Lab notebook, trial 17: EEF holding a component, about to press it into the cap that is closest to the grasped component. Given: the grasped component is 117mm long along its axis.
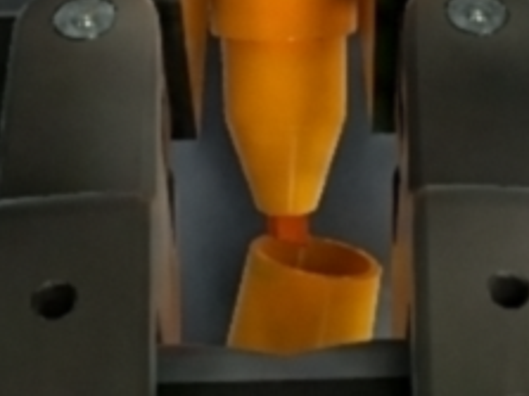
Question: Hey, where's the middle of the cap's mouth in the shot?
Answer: (315, 255)
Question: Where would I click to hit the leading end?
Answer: (291, 248)
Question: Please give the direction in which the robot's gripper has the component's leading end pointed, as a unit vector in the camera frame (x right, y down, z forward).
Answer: [0.01, 0.99, 0.15]
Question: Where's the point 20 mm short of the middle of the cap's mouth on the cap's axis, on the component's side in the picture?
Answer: (346, 94)
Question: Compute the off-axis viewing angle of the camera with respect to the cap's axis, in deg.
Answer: 73
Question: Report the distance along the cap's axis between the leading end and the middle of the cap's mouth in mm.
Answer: 1.1 mm
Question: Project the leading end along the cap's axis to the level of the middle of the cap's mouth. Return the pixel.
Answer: (289, 257)
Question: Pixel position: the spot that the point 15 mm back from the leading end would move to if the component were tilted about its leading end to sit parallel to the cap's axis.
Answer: (314, 125)
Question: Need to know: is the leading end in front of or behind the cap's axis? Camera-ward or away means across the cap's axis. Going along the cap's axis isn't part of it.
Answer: In front
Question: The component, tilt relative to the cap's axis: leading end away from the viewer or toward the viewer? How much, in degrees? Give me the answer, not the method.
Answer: 1° away
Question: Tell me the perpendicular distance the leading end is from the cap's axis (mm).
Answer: 3.9
